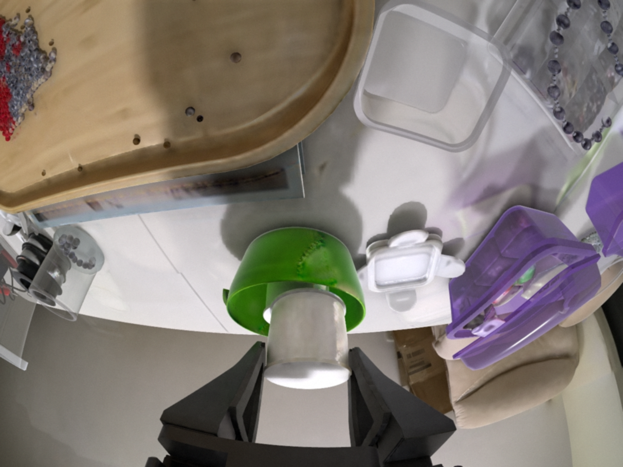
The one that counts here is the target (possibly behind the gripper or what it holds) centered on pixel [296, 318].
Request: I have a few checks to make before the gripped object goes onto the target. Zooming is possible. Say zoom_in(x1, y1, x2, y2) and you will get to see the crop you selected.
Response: zoom_in(230, 220, 400, 390)
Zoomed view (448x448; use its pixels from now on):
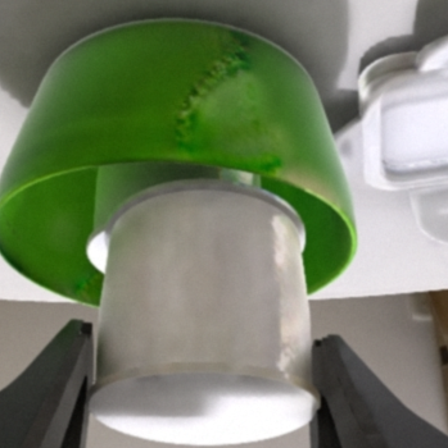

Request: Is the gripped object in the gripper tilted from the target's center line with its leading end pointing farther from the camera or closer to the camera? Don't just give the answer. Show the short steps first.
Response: If it were straight, the gripped object would be seen about 64° from end-on
It's seen about 57° from end-on
Its tail end leans 64 - 57 = 7° closer to the camera, so its leading end points farther from the camera
Answer: farther

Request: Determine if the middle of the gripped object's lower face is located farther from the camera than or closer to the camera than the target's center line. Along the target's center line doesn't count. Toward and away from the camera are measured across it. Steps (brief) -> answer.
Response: Leading end at (205,238), target at (175,259)
Gap along the axis ≈ 3.9 mm
Pushed straight on, it lands at (205,223)
Its miss has a component of 36.5 px closer to the camera
Scale that way ≈ 1.66 px/mm
Offset = 36.5 / 1.66 = 22.0 mm
Answer: closer

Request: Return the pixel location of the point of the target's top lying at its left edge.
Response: (85,255)

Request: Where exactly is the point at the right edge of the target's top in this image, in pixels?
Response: (266,261)

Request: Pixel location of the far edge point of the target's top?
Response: (175,292)

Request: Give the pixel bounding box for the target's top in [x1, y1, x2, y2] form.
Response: [85, 218, 264, 292]

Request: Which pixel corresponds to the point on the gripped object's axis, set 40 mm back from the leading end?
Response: (203,390)

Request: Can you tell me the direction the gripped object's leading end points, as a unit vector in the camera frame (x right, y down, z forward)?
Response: [0.00, -0.65, 0.76]

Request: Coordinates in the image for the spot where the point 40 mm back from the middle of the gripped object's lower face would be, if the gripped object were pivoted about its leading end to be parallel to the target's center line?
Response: (202,396)

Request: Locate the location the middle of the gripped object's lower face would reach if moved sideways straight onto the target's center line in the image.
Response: (174,272)
